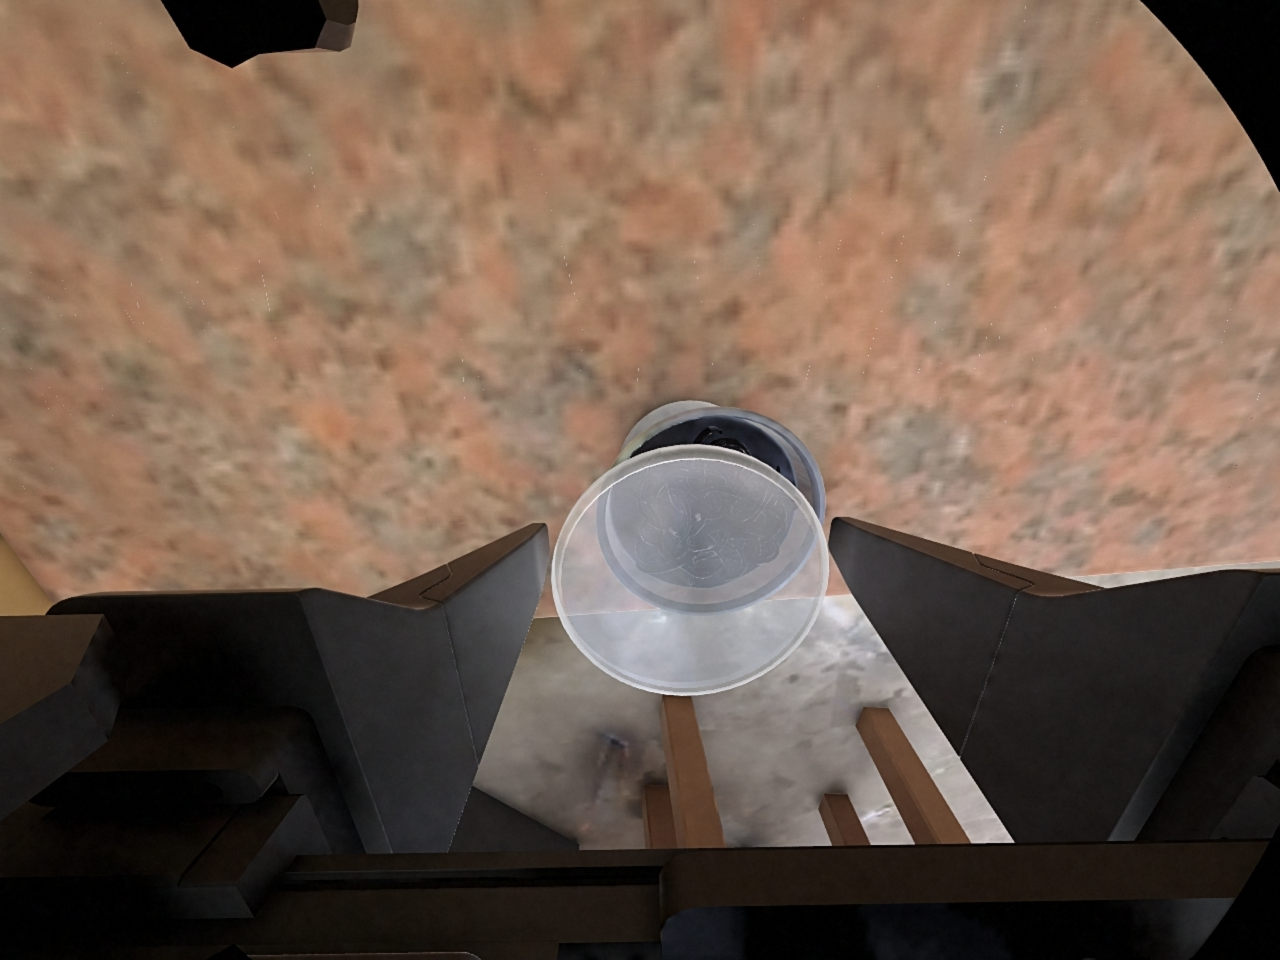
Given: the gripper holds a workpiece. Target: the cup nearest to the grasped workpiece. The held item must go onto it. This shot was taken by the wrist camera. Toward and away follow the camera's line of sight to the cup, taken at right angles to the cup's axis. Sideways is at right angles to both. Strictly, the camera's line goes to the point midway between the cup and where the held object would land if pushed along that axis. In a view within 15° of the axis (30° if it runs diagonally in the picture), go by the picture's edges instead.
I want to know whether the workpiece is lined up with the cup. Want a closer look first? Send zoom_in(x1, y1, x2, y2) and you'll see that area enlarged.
zoom_in(390, 250, 940, 800)
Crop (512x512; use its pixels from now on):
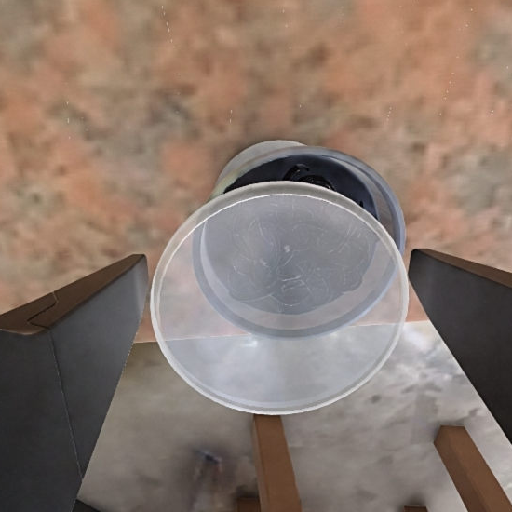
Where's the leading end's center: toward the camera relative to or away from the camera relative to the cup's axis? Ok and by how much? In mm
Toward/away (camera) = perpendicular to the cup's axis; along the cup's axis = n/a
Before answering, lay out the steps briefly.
Leading end at (277, 302), cup at (299, 254)
Gap along the axis ≈ 16.5 mm
Pushed straight on, it lands at (270, 277)
Its miss has a component of 11.7 px away from the camera
Scale that way ≈ 2.37 px/mm
Offset = 11.7 / 2.37 = 4.9 mm
Final answer: away, 4.9 mm
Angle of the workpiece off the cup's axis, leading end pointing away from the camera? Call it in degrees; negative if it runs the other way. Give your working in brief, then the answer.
Leading end at (277, 302)
10 mm back along its center line: (281, 319)
If it were straight, that would be at (282, 321)
The difference has a component of 2.0 px toward the camera
At about 2.72 px/mm, that's 2.0 / 2.72 = 0.7 mm
Its back end leans asin(0.7 / 10) = 4° that way, so its leading end points away from the camera
Final answer: 4
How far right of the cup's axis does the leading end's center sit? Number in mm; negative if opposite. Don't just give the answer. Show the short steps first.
Leading end at (277, 302), cup at (299, 254)
Gap along the axis ≈ 16.5 mm
Pushed straight on, it lands at (270, 277)
Its miss has a component of 34.7 px left
Scale that way ≈ 2.71 px/mm
Offset = 34.7 / 2.71 = 12.8 mm
Final answer: -12.8
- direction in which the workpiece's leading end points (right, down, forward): [-0.01, -0.29, 0.96]
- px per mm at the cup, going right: 2.8
